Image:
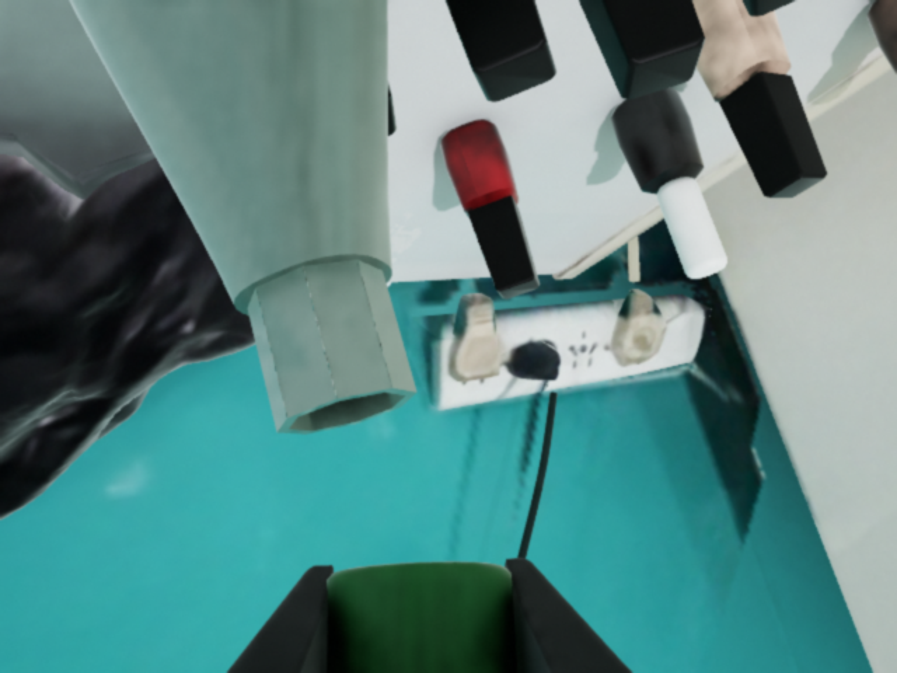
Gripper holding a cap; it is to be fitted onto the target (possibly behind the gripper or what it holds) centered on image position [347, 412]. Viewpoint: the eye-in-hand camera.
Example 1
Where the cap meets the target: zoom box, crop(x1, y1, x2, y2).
crop(140, 203, 610, 673)
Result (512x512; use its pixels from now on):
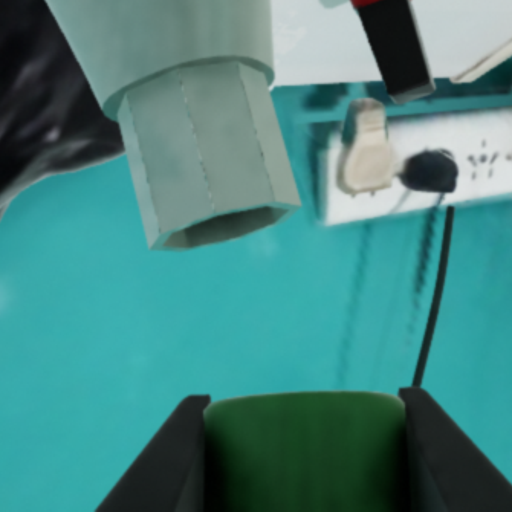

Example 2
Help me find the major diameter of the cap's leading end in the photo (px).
203

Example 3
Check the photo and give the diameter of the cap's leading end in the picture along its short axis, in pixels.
18

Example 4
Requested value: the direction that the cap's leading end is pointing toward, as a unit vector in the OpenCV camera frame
[-0.04, -0.94, 0.34]

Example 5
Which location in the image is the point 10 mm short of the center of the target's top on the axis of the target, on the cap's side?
(247, 312)

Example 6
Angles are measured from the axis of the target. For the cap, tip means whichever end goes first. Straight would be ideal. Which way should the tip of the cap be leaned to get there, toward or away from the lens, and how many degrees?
Toward the lens, 4.2°

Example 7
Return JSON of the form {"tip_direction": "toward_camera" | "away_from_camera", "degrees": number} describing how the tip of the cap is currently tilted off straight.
{"tip_direction": "away_from_camera", "degrees": 4.2}

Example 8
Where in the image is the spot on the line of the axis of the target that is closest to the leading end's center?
(272, 408)

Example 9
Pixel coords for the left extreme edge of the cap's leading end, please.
(202, 403)

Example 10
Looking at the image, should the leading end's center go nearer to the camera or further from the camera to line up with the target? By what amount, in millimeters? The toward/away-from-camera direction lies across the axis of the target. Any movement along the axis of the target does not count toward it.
2.9 mm nearer

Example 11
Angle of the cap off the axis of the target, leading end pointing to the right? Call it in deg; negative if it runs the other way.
13.7

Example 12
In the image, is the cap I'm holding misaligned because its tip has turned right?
Yes

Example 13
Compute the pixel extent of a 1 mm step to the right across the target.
8.8

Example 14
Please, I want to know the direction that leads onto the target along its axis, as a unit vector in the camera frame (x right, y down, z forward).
[-0.28, -0.93, 0.25]

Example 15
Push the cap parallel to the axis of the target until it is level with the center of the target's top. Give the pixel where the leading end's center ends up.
(256, 224)

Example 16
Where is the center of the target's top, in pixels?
(225, 228)

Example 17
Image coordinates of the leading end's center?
(303, 399)

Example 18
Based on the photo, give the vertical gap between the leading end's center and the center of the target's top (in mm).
20.7
